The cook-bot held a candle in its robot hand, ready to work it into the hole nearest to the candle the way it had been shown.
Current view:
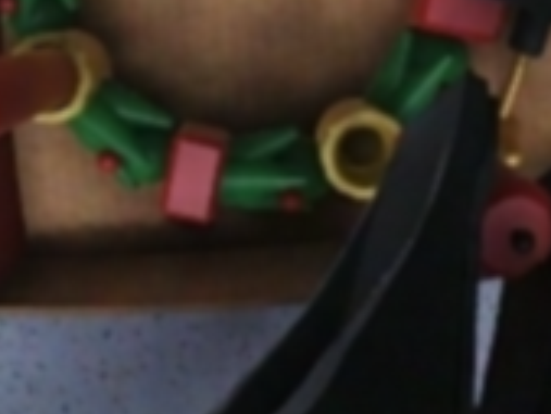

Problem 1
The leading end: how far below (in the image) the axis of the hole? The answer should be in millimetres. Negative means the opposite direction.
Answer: -6.9

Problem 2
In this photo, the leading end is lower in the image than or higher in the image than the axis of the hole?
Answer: higher

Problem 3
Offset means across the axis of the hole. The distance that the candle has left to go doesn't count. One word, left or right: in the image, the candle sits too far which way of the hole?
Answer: right

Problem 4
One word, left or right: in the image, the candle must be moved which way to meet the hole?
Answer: left

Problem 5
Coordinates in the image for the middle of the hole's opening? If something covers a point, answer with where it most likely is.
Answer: (366, 155)

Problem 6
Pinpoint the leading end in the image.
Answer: (418, 146)

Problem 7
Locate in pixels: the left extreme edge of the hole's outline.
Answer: (331, 155)

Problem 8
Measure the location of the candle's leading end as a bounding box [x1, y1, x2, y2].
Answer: [392, 120, 443, 171]

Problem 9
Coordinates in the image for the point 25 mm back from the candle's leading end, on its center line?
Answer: (443, 169)

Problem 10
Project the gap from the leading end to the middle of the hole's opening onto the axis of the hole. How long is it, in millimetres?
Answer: Hard to tell when looking along the axis: probably 14 to 35 mm. A side view would settle it.

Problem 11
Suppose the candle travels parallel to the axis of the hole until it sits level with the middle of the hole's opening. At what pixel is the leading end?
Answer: (401, 129)
